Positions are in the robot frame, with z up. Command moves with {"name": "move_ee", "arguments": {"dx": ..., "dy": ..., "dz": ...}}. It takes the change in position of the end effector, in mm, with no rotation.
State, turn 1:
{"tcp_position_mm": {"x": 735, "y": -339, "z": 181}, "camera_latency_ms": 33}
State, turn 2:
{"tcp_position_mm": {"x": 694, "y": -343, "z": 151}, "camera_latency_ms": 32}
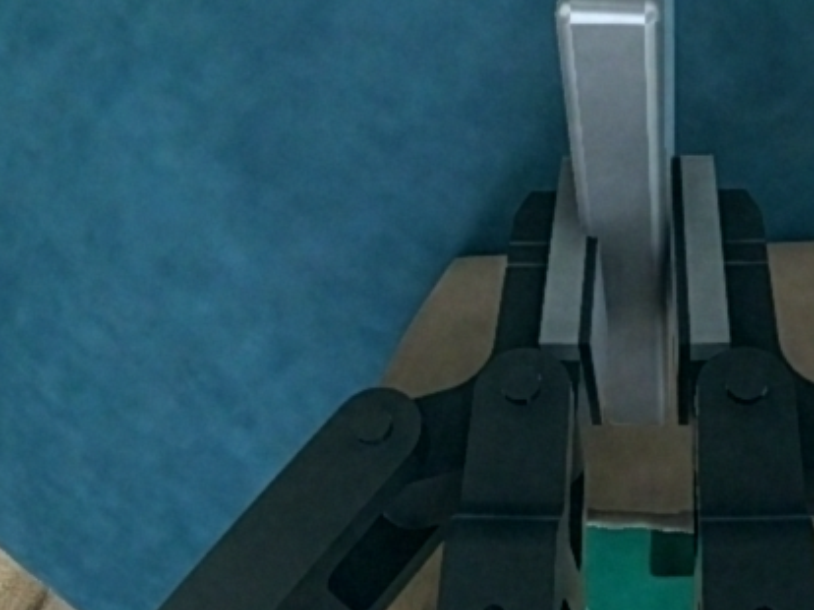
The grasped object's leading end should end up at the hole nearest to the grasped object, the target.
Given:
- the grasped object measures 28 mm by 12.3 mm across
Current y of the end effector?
-343

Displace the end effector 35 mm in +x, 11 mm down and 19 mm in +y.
{"name": "move_ee", "arguments": {"dx": 35, "dy": 19, "dz": -11}}
